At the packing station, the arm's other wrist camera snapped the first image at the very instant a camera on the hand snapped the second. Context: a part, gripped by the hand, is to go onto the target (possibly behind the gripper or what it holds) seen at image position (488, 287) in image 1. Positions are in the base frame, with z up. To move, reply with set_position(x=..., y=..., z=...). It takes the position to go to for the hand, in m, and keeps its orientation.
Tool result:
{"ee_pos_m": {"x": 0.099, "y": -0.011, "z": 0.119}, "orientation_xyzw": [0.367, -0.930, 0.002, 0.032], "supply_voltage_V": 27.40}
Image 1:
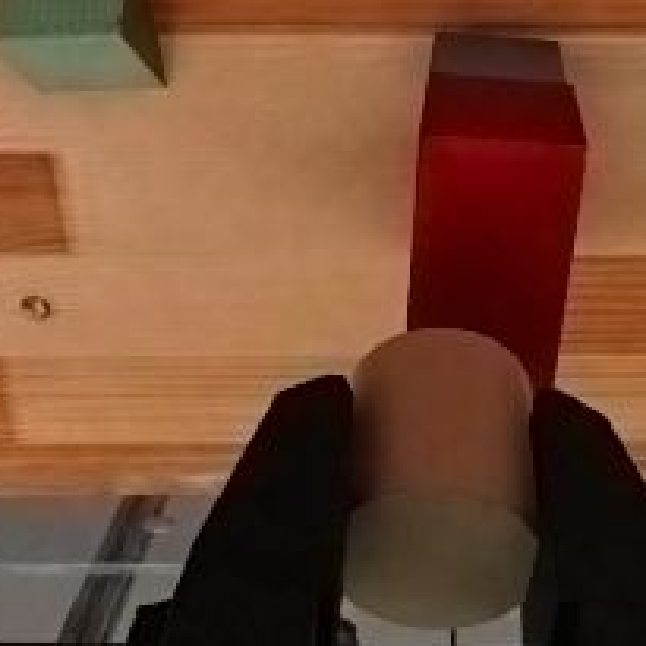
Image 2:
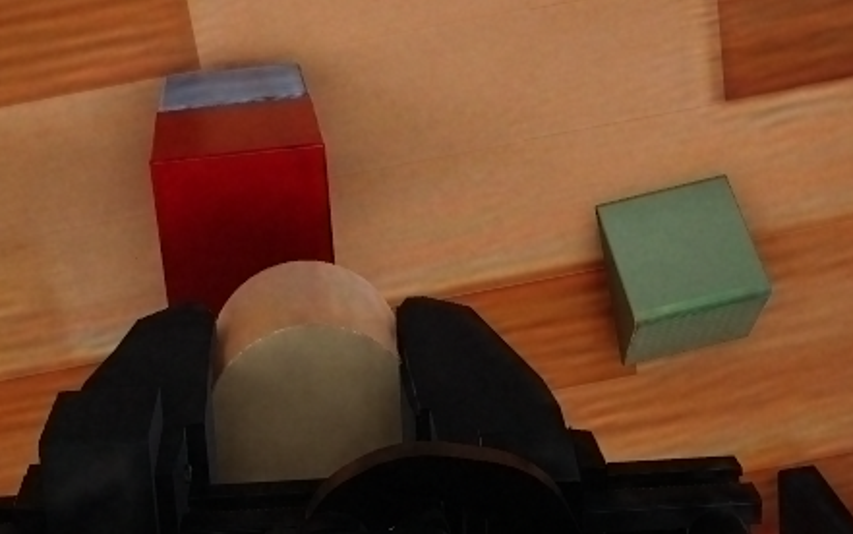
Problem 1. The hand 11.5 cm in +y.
set_position(x=0.099, y=0.104, z=0.119)
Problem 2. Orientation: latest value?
[0.367, -0.930, 0.002, 0.032]
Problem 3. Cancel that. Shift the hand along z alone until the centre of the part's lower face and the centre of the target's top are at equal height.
set_position(x=0.099, y=-0.011, z=0.095)
